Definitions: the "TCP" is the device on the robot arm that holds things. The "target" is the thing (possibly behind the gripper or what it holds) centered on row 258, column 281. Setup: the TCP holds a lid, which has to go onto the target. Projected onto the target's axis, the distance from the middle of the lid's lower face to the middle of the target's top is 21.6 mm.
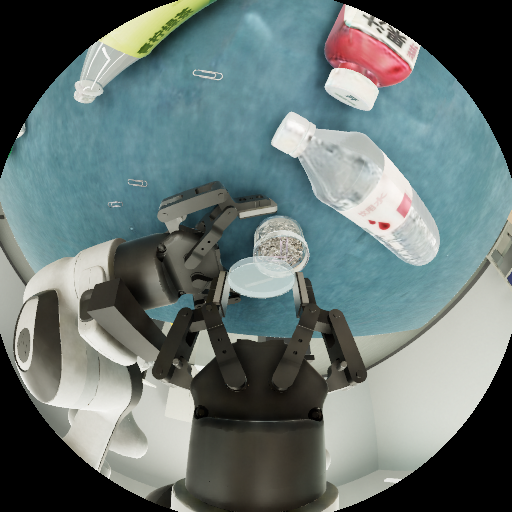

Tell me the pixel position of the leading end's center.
[261, 276]
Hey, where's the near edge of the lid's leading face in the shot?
[258, 256]
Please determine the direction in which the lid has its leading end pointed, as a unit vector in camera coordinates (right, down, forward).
[0.03, -0.77, 0.64]
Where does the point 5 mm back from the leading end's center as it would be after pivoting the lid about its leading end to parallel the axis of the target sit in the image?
[261, 280]
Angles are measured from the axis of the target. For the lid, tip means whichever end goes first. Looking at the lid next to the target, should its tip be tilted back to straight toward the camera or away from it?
Its tip should be tilted back away from the camera.
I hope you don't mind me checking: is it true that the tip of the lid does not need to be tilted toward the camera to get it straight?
Yes
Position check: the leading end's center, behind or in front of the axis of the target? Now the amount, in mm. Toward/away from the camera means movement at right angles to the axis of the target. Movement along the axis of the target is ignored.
behind, 2.0 mm
